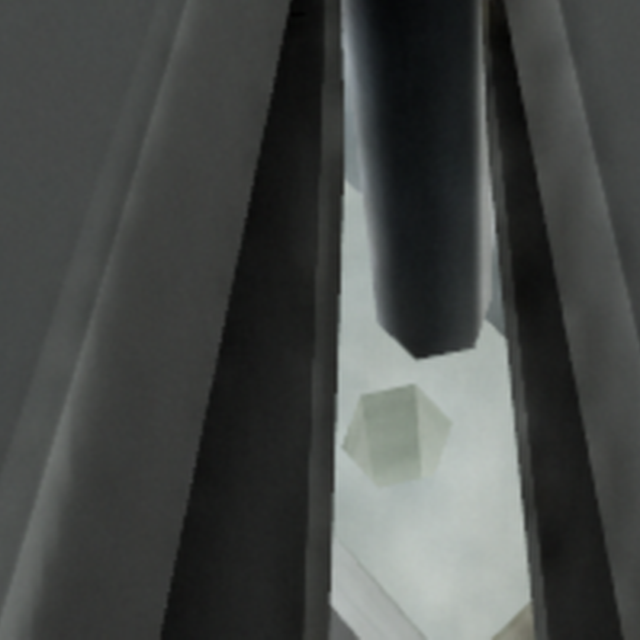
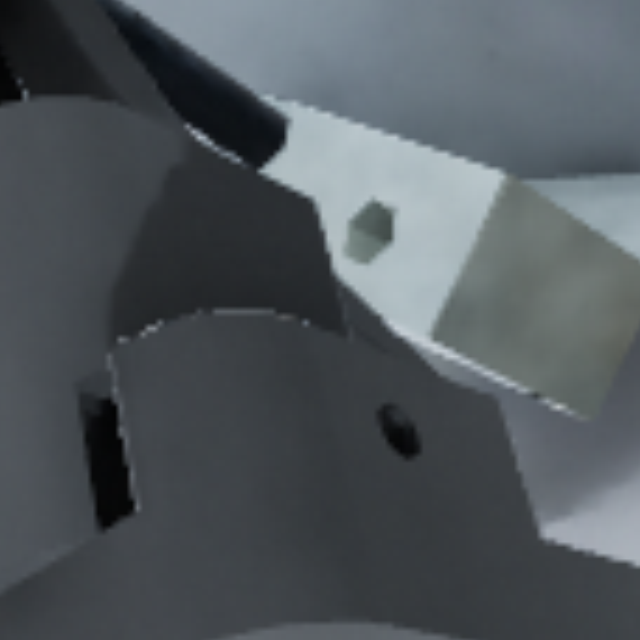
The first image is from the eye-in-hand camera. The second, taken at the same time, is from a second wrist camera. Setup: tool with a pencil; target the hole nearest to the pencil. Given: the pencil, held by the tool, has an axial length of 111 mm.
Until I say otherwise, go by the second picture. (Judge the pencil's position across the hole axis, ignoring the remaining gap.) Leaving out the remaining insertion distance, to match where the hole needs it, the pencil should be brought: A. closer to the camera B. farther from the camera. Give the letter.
B
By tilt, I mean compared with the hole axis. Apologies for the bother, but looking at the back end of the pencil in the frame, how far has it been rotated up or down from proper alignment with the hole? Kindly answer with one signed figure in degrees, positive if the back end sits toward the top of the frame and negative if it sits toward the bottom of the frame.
+3.3°
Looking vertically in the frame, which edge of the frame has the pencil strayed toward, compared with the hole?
The top edge
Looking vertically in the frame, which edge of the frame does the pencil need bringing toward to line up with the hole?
The bottom edge
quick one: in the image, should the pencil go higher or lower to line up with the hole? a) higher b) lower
b
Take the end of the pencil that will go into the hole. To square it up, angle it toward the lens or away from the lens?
Away from the lens
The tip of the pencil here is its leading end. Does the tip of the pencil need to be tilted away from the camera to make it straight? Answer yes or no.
yes
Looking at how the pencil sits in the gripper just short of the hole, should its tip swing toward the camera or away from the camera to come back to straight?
Its tip should swing 6.1° away from the camera.
